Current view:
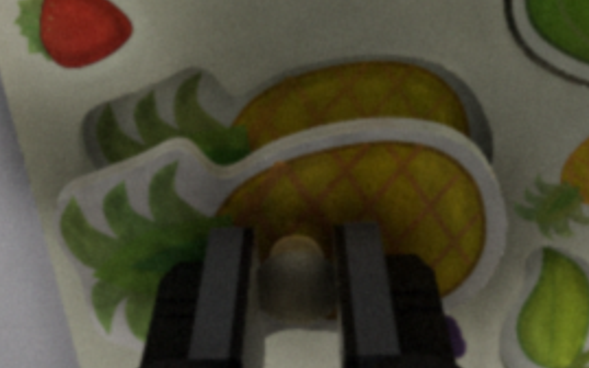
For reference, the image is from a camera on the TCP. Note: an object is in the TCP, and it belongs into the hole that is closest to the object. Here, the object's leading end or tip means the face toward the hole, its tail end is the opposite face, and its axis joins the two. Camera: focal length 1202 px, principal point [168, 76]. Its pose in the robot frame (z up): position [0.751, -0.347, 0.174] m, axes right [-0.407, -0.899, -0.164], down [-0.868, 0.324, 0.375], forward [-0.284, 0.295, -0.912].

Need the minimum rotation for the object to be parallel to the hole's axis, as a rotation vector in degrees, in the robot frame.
[-2, 7, 0]

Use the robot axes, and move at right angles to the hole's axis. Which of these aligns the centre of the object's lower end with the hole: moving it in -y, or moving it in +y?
+y

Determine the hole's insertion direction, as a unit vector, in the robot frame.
[0.00, 0.00, -1.00]

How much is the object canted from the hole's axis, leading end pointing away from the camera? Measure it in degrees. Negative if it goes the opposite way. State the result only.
-5

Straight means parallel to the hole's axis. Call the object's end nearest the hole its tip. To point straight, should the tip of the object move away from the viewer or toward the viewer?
away

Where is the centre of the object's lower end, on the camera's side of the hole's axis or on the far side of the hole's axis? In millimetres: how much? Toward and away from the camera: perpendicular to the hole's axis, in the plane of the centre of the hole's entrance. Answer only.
0.2 mm to the camera's side

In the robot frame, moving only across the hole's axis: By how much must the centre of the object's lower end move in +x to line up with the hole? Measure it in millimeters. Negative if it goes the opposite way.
0.3

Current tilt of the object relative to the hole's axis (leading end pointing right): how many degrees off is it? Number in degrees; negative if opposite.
-5

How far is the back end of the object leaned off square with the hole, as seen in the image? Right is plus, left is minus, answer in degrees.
5°

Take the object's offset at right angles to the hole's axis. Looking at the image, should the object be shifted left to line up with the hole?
Yes
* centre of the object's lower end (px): [279, 229]
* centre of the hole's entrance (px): [284, 170]
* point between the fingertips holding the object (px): [297, 304]
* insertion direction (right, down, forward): [0.16, -0.38, 0.91]
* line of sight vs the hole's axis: 27°
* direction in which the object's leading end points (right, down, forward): [0.09, -0.46, 0.88]

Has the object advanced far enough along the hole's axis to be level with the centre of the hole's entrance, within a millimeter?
no
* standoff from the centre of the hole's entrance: 20.4 mm
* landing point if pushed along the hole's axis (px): [289, 170]
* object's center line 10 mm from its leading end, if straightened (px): [274, 262]
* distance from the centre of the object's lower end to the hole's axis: 0.9 mm
